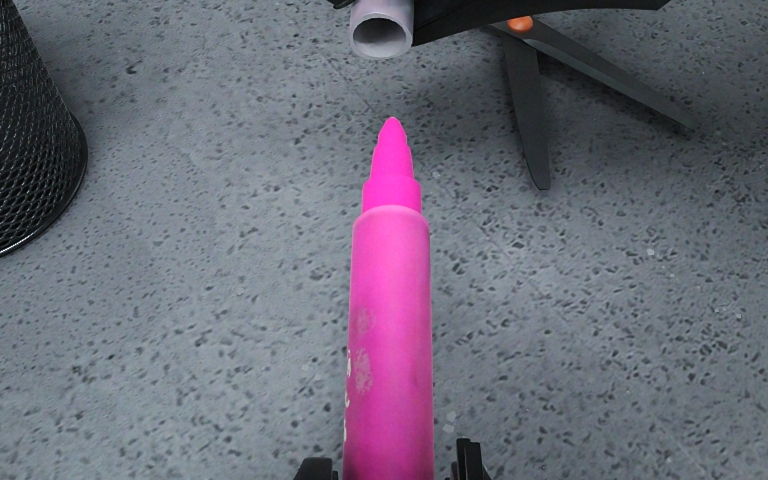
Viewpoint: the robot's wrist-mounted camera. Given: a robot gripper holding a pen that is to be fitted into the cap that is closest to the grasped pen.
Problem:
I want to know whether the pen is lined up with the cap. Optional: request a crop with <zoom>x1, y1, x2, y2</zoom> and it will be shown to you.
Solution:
<zoom>280, 0, 560, 280</zoom>
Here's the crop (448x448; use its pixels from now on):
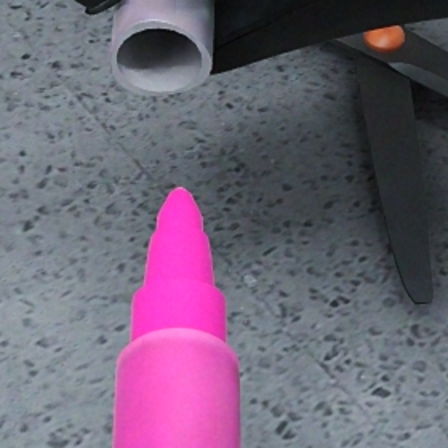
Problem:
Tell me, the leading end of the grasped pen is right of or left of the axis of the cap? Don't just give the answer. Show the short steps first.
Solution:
Leading end at (180, 190), cap at (159, 60)
Gap along the axis ≈ 28.3 mm
Pushed straight in, it lands at (186, 35)
Its miss has a component of 25.8 px right
Scale that way ≈ 6.95 px/mm
Offset = 25.8 / 6.95 = 3.7 mm
So: right
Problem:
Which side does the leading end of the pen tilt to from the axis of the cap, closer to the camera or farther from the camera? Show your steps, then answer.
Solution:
If it were straight, the pen would be seen about 50° from end-on
It's seen about 54° from end-on
Its back end leans 54 - 50 = 4° farther from the camera, so its leading end points closer to the camera
So: closer
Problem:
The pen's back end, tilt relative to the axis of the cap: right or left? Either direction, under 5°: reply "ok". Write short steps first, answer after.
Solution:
Leading end at (180, 190)
30 mm back along its center line: (177, 395)
If it were straight, that would be at (172, 388)
The difference has a component of 6.3 px right
At about 8.46 px/mm, that's 6.3 / 8.46 = 0.7 mm
Its back end leans asin(0.7 / 30) = 1° that way, so its leading end points left
So: ok
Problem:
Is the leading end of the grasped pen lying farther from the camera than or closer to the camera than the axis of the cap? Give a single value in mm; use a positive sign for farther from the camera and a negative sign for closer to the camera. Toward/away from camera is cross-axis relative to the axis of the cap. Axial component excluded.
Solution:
-5.2
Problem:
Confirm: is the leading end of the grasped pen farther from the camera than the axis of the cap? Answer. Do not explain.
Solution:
no
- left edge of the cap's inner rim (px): (116, 58)
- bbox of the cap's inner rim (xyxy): [116, 27, 202, 91]
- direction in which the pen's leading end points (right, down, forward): [0.01, -0.89, 0.46]
